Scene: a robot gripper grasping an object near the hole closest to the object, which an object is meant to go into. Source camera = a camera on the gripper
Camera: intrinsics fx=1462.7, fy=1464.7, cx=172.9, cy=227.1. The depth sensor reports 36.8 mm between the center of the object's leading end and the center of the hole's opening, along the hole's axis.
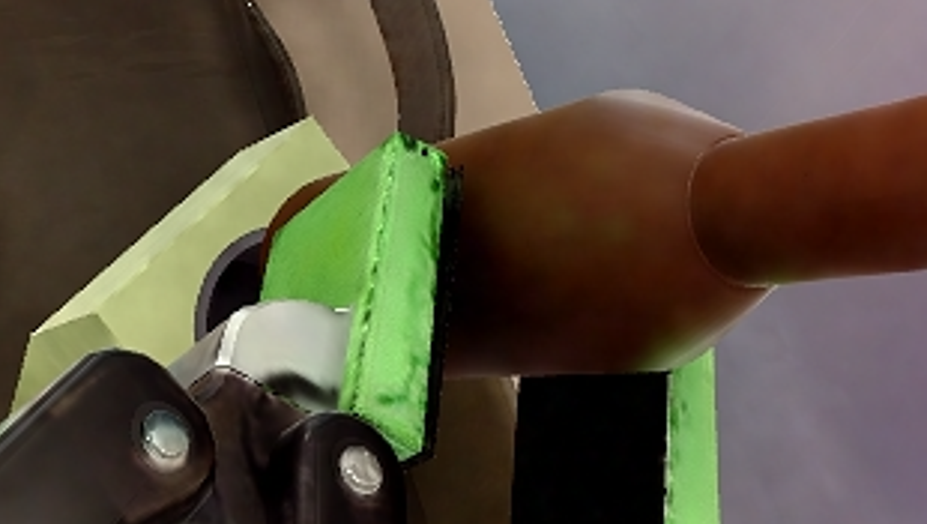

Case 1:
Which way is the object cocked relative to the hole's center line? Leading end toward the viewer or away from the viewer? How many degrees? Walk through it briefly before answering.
Leading end at (351, 277)
50 mm back along its center line: (590, 237)
If it were straight, that would be at (608, 198)
The difference has a component of 26.5 px toward the viewer
At about 7.26 px/mm, that's 26.5 / 7.26 = 3.7 mm
Its rear end leans asin(3.7 / 50) = 4° that way, so its leading end points away from the viewer
Final answer: Away, 4°
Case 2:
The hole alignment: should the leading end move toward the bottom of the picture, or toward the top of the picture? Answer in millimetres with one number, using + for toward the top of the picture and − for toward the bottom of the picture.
-5.7
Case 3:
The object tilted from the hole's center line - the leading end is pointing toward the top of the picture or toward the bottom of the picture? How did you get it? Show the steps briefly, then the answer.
Leading end at (351, 277)
50 mm back along its center line: (590, 237)
If it were straight, that would be at (608, 198)
The difference has a component of 32.9 px toward the bottom of the picture
At about 9.67 px/mm, that's 32.9 / 9.67 = 3.4 mm
Its rear end leans asin(3.4 / 50) = 4° that way, so its leading end points toward the top of the picture
Final answer: Up
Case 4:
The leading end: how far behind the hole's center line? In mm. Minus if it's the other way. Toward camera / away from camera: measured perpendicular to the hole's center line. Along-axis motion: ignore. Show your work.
Leading end at (351, 277), hole at (293, 334)
Gap along the axis ≈ 36.8 mm
Pushed straight in, it lands at (225, 315)
Its miss has a component of 60.3 px toward the viewer
Scale that way ≈ 5.47 px/mm
Offset = 60.3 / 5.47 = 11.0 mm
Final answer: -11.0
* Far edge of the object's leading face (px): (437, 254)
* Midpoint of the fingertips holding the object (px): (492, 275)
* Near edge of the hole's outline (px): (210, 357)
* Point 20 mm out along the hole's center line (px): (361, 316)
